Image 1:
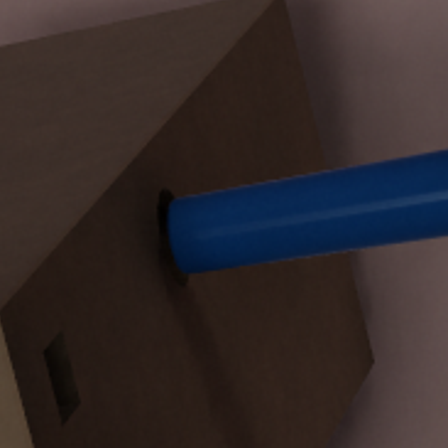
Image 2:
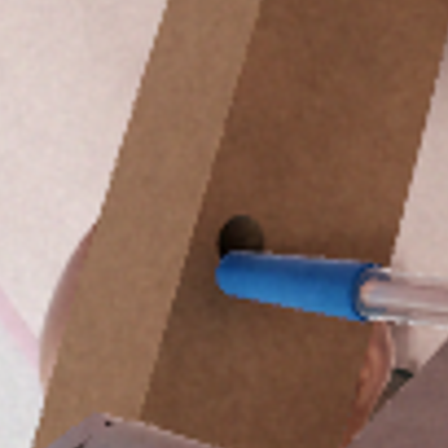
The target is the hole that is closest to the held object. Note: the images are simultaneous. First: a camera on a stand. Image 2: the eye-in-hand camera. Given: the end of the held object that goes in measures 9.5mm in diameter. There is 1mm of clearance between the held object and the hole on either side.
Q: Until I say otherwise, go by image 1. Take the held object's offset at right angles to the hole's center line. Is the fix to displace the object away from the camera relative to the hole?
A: Yes

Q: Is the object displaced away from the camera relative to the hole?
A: No

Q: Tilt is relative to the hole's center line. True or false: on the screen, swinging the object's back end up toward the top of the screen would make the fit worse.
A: False

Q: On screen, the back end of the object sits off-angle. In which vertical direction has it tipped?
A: Down
